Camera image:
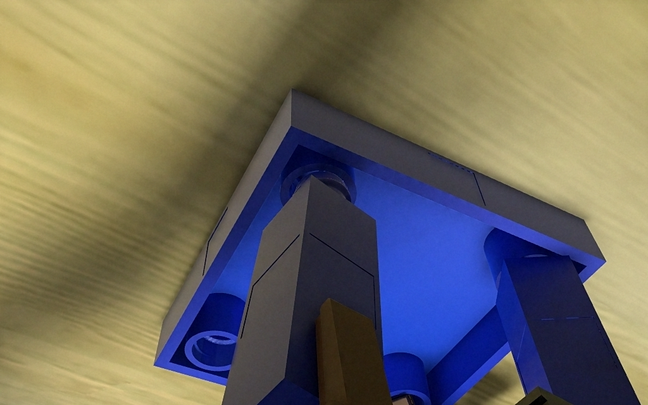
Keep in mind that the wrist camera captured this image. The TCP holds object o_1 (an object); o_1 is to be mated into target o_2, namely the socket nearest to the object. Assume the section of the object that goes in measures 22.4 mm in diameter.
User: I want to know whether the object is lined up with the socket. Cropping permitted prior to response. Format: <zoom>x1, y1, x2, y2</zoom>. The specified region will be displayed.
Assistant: <zoom>210, 90, 490, 370</zoom>
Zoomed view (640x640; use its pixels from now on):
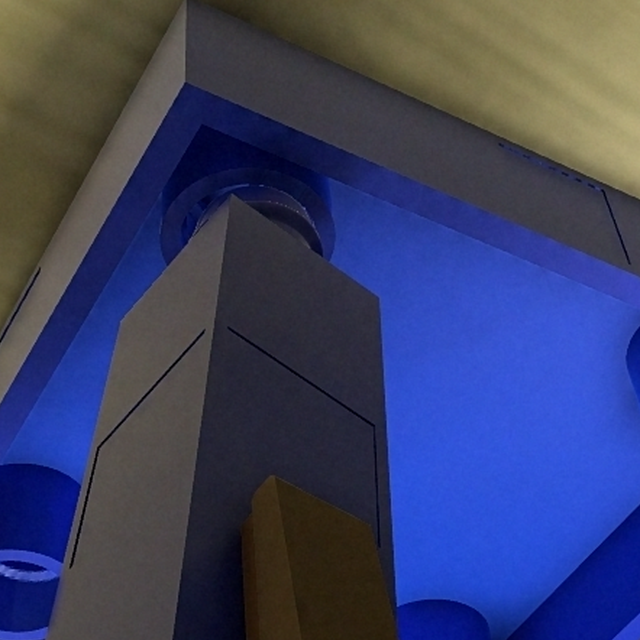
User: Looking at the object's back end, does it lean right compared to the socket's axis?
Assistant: No
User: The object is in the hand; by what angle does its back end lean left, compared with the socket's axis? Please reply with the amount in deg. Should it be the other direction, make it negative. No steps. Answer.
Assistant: +4
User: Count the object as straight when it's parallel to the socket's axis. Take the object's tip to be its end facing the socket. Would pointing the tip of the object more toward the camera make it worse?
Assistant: No
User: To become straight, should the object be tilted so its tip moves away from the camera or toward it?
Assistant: It should be tilted so its tip moves toward the camera.
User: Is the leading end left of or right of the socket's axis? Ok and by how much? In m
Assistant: Right, 0.001 m
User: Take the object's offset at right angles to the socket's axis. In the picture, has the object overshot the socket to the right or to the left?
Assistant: It has overshot to the right.
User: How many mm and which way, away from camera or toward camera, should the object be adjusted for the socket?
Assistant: 6 mm away from the camera.
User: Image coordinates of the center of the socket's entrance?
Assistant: (247, 239)
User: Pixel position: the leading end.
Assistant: (255, 234)
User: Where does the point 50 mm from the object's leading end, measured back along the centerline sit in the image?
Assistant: (239, 398)
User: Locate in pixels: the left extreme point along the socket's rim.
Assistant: (179, 242)
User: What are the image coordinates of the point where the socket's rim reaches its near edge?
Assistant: (245, 183)
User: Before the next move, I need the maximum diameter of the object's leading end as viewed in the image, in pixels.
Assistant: 118 px
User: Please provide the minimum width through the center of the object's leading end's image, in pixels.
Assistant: 101 px
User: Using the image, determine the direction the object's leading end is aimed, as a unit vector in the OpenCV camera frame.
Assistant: [0.04, -0.49, 0.87]
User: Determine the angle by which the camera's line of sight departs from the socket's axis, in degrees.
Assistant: 38 deg
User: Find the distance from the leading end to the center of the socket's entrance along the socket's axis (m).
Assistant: 0.006 m
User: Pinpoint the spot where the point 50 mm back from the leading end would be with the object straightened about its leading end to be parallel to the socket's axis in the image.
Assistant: (264, 440)
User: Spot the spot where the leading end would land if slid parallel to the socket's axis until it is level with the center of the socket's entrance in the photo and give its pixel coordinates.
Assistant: (254, 213)
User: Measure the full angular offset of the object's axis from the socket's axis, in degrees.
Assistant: 10 deg
